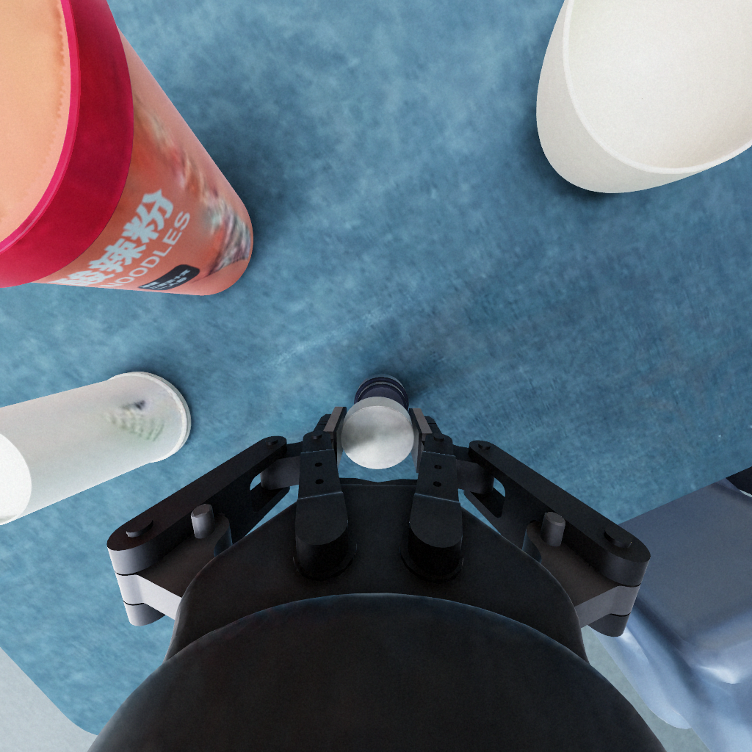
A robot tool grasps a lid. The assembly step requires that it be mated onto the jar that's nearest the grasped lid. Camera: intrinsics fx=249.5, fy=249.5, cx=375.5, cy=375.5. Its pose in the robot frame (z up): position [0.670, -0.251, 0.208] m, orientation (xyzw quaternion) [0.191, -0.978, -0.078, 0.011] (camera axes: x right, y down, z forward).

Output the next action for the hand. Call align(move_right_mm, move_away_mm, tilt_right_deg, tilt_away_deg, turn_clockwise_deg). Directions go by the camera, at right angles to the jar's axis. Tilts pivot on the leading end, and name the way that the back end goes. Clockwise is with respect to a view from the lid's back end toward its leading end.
align(2.8, -3.8, 0, -11, 0)

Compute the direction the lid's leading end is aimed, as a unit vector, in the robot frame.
[0.07, -0.18, -0.98]

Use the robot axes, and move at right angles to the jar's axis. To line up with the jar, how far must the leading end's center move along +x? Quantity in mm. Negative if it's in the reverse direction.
-1.1

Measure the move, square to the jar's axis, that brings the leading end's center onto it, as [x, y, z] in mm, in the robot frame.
[-1.1, -4.6, 0.0]

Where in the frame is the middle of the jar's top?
(381, 409)

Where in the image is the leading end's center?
(377, 427)

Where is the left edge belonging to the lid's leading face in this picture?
(343, 427)

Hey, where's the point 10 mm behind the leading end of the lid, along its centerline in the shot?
(377, 437)

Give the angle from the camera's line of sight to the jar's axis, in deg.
17

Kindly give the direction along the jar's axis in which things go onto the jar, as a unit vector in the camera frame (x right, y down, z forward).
[0.01, -0.16, 0.99]

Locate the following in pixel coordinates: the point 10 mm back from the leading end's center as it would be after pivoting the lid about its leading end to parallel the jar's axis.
(377, 433)

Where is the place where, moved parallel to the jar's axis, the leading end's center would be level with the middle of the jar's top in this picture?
(377, 414)
